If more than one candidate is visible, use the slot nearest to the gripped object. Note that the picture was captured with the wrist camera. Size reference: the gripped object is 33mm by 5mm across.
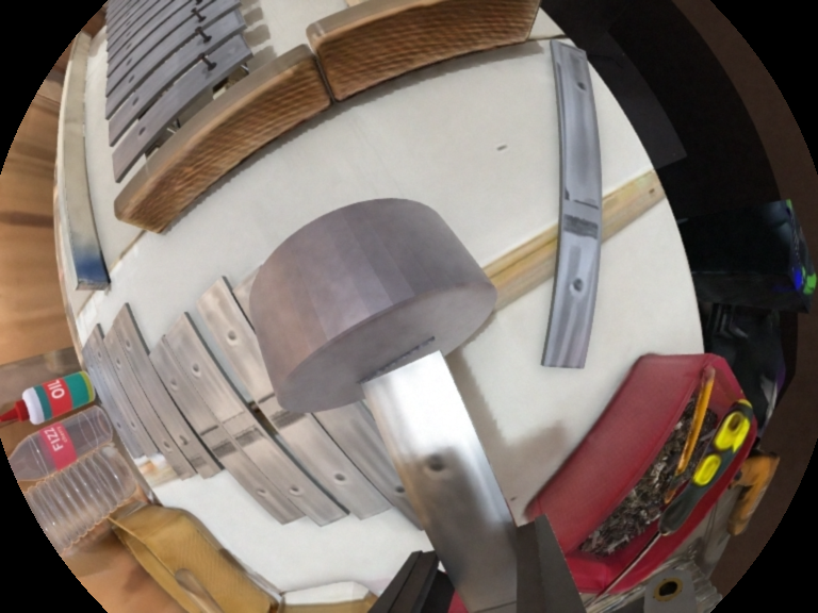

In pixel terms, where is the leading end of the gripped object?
(400, 368)
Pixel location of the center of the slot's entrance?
(395, 361)
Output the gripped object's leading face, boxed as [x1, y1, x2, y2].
[360, 349, 441, 384]
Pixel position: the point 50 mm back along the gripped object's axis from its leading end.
(452, 488)
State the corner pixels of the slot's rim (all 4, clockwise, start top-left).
(354, 383), (433, 335), (436, 339), (361, 384)
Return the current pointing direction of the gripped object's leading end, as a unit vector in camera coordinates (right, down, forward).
[-0.38, -0.88, 0.29]
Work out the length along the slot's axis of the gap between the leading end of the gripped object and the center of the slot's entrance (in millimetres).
3 mm
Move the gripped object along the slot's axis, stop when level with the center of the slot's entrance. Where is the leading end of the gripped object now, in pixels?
(396, 361)
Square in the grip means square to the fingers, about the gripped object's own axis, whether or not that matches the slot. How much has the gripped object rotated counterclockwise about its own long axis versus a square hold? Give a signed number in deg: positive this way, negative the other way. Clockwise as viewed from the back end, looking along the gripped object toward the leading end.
-5
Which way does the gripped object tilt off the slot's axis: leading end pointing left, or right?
Right
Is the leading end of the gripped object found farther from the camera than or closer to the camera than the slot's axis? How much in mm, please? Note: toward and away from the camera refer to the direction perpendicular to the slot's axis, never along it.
Farther, 1 mm
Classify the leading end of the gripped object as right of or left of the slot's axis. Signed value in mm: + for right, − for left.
0
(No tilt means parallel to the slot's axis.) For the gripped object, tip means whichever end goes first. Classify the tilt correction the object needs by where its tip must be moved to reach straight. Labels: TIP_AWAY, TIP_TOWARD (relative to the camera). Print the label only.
TIP_AWAY
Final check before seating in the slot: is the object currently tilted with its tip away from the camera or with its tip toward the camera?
It is tilted with its tip 6° toward the camera.
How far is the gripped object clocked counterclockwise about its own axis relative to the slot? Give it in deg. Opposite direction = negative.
1
